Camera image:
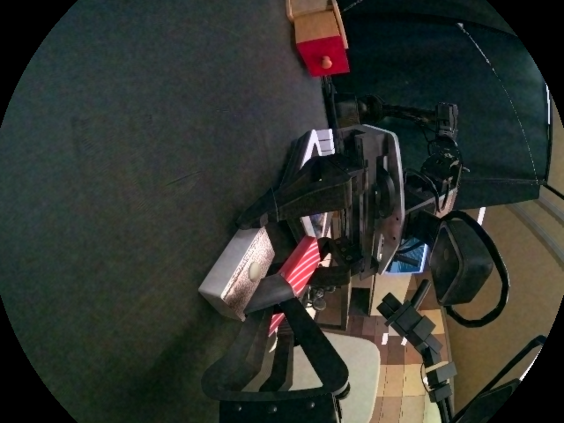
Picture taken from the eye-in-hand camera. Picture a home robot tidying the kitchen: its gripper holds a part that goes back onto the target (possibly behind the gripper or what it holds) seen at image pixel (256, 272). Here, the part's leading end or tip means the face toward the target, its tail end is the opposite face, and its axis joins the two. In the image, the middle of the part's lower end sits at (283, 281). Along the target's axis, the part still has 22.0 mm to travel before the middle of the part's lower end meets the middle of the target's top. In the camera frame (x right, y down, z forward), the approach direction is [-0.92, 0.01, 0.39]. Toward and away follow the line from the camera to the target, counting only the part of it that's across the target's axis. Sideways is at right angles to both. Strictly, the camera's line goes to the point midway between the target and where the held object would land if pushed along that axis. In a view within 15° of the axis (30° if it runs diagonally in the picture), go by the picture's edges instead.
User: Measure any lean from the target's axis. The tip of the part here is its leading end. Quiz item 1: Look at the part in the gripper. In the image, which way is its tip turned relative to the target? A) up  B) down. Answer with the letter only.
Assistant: A
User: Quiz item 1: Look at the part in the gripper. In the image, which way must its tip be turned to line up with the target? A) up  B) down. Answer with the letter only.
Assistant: B
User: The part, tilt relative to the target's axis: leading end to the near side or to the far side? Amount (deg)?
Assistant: 9° to the far side
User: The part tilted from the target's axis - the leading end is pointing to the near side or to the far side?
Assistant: far side
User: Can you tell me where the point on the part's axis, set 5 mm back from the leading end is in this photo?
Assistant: (289, 283)
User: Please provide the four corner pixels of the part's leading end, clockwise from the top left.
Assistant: (305, 234), (310, 256), (258, 332), (243, 315)
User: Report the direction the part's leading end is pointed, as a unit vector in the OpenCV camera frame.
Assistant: [-0.81, -0.10, 0.58]
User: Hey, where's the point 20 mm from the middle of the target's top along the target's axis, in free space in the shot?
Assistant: (280, 275)
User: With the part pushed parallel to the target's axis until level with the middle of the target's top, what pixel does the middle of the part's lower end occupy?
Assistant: (256, 277)
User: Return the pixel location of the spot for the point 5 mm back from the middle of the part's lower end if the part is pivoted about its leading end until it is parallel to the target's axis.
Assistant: (290, 282)
